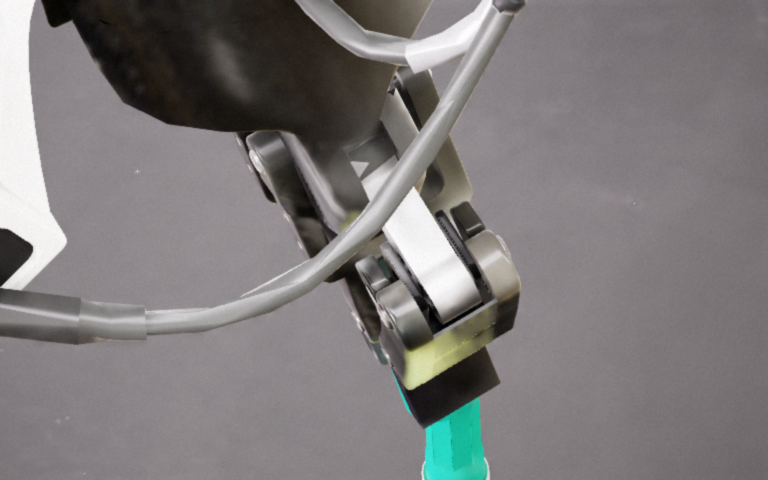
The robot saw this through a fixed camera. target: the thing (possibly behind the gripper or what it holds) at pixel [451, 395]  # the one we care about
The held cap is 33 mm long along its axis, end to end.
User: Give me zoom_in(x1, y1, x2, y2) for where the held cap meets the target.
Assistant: zoom_in(390, 340, 530, 480)
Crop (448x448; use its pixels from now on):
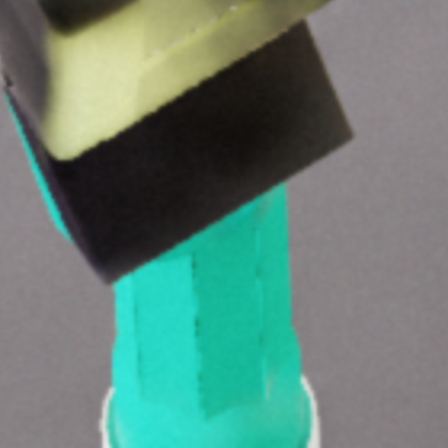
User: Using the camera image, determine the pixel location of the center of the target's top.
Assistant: (196, 177)
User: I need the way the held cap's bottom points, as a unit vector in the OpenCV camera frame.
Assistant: [0.26, 0.61, 0.75]
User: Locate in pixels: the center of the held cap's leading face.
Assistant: (161, 170)
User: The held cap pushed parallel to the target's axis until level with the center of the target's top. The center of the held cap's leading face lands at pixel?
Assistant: (163, 209)
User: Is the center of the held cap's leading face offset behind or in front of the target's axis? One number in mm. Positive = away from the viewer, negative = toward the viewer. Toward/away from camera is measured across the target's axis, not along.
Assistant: -2.7
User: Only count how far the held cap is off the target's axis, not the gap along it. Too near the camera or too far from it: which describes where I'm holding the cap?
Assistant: Too near the camera.
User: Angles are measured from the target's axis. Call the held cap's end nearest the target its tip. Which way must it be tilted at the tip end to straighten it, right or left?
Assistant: left
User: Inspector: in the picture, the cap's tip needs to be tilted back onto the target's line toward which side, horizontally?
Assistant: Left
